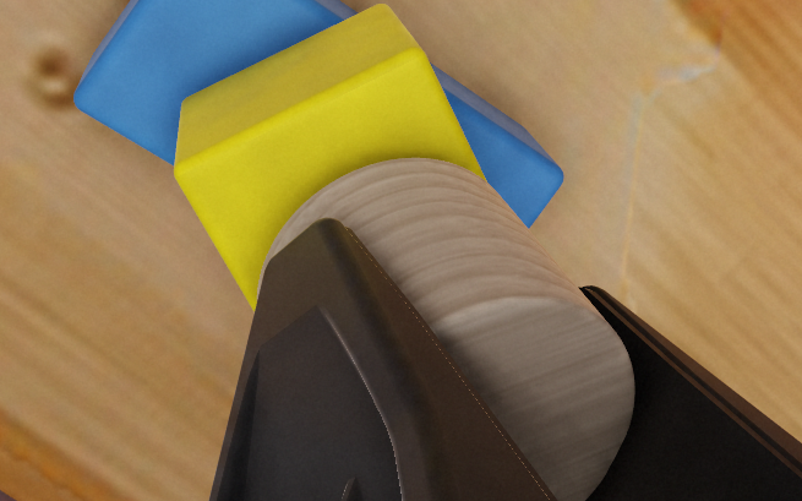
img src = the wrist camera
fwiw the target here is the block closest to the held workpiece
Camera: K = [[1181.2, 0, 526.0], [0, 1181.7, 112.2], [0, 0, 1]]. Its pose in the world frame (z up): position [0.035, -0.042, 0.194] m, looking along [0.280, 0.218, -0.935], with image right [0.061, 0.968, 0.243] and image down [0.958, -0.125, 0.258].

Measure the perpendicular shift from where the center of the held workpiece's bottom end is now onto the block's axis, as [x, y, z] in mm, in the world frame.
[-4.4, -2.4, 0.0]

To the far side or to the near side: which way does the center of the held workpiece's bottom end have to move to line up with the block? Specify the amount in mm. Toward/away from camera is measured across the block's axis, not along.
5 mm to the near side

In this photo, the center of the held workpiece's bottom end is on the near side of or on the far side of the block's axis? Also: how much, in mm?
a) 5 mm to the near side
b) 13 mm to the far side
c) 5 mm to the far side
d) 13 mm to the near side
c

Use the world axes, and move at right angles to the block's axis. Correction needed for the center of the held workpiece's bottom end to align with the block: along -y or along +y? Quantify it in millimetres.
2 mm -y

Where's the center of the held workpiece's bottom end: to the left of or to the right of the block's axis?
right

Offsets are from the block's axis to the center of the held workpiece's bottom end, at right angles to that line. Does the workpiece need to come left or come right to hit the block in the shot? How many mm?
Left, 1 mm

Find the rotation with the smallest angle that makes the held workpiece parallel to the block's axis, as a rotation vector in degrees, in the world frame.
[10, -10, 0]

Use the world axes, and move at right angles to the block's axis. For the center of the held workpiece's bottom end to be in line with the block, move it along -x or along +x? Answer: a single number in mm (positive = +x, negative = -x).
-4

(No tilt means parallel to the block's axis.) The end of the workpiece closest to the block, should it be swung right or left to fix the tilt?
It should be swung right.

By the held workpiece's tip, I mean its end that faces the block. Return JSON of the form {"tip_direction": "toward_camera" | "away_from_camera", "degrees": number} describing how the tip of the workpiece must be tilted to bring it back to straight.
{"tip_direction": "away_from_camera", "degrees": 12.1}

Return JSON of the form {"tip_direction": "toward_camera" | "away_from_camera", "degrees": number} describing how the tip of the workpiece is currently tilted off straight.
{"tip_direction": "toward_camera", "degrees": 12.1}

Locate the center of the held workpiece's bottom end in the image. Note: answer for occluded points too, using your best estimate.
[392, 279]

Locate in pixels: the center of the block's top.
[361, 229]

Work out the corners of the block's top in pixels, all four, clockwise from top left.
[167, 170], [422, 44], [537, 282], [304, 404]

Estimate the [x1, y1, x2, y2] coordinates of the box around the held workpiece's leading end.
[256, 156, 516, 392]

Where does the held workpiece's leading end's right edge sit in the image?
[514, 225]

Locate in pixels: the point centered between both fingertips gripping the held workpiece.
[434, 271]

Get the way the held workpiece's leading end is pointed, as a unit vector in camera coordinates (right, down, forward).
[-0.41, -0.40, 0.82]

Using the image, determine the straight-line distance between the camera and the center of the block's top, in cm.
13.8 cm

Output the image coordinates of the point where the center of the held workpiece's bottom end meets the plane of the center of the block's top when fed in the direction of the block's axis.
[385, 261]

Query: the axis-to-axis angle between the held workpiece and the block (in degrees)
14.1
